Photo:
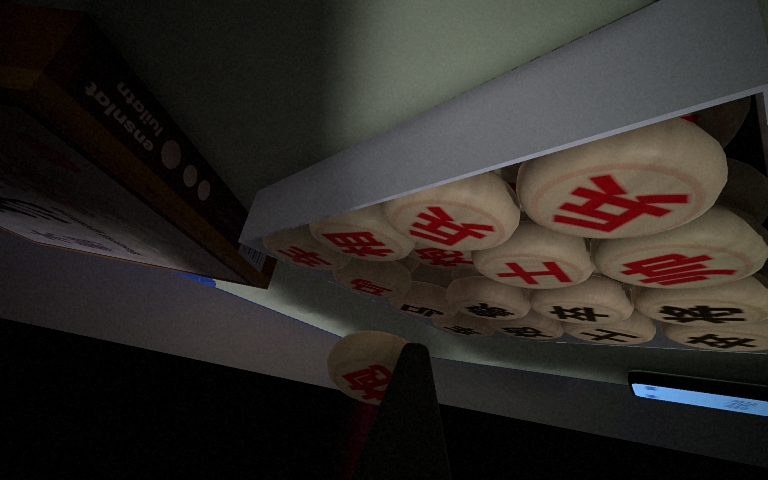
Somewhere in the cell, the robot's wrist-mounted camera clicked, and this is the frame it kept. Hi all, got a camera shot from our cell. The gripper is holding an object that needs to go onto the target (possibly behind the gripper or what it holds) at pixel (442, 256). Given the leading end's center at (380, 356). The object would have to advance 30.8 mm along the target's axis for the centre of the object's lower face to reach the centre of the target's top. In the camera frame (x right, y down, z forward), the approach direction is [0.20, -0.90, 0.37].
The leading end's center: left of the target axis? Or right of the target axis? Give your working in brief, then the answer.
Leading end at (380, 356), target at (442, 256)
Gap along the axis ≈ 30.8 mm
Pushed straight on, it lands at (402, 251)
Its miss has a component of 41.1 px left
Scale that way ≈ 3.42 px/mm
Offset = 41.1 / 3.42 = 12.0 mm
=> left
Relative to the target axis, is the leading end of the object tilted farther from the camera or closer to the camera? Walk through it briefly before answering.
If it were straight, the object would be seen about 85° from end-on
It's seen about 58° from end-on
Its back end leans 85 - 58 = 27° closer to the camera, so its leading end points farther from the camera
=> farther
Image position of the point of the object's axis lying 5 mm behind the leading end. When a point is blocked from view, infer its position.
(377, 373)
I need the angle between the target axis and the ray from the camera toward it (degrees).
69°
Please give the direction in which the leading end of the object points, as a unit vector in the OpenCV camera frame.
[0.17, -0.63, 0.76]
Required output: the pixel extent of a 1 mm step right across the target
3.5
